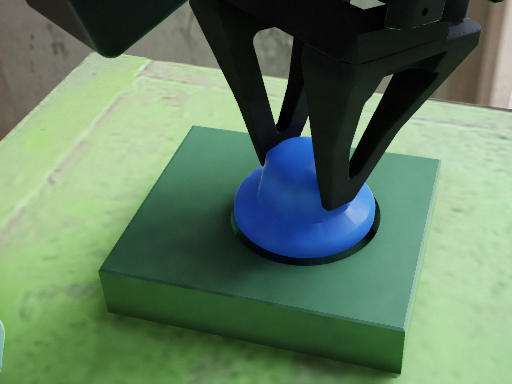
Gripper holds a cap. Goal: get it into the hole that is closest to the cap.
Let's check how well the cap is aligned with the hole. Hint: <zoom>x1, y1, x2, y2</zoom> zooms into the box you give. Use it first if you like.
<zoom>160, 20, 450, 310</zoom>
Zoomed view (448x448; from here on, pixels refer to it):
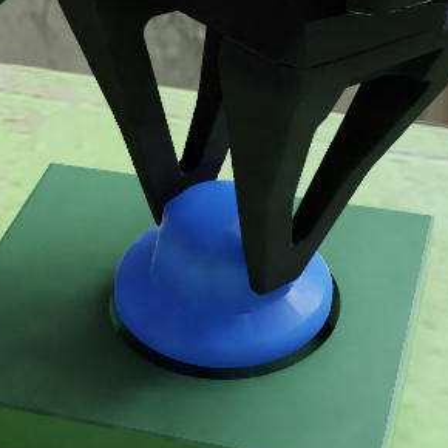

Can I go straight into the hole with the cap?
Yes. It's lined up and straight, so push it straight in.

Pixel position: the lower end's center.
(222, 290)

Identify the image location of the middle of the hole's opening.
(224, 298)

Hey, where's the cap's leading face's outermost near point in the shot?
(223, 367)

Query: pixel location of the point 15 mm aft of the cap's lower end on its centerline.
(224, 245)

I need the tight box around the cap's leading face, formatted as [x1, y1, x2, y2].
[115, 223, 331, 367]

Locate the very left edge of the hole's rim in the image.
(109, 299)

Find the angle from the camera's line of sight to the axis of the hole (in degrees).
49.2

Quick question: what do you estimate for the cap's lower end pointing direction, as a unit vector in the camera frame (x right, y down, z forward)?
[0.02, 0.76, 0.65]

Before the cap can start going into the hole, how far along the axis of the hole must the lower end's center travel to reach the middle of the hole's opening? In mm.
2.7 mm

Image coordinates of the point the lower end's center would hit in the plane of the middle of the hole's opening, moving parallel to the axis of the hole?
(222, 298)
